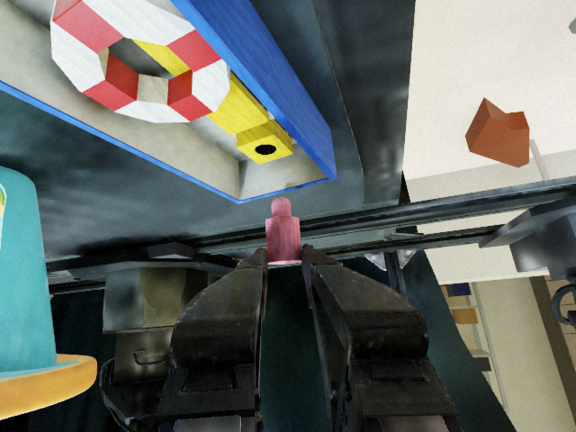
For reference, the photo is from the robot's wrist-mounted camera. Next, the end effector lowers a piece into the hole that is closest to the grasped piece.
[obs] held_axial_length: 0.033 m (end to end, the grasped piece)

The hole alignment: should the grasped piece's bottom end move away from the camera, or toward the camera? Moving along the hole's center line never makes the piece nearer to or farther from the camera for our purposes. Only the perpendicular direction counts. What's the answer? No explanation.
Toward

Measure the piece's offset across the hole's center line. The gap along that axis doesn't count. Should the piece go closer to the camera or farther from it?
Closer

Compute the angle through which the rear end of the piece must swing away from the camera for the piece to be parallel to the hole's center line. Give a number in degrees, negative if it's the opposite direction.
-3

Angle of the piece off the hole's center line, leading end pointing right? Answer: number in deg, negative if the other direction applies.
0
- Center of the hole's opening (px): [265, 151]
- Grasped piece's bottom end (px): [280, 199]
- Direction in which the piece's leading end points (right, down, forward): [-0.07, -0.97, 0.25]
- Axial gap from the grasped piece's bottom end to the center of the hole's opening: 24.4 mm
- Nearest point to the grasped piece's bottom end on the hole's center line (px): [268, 194]
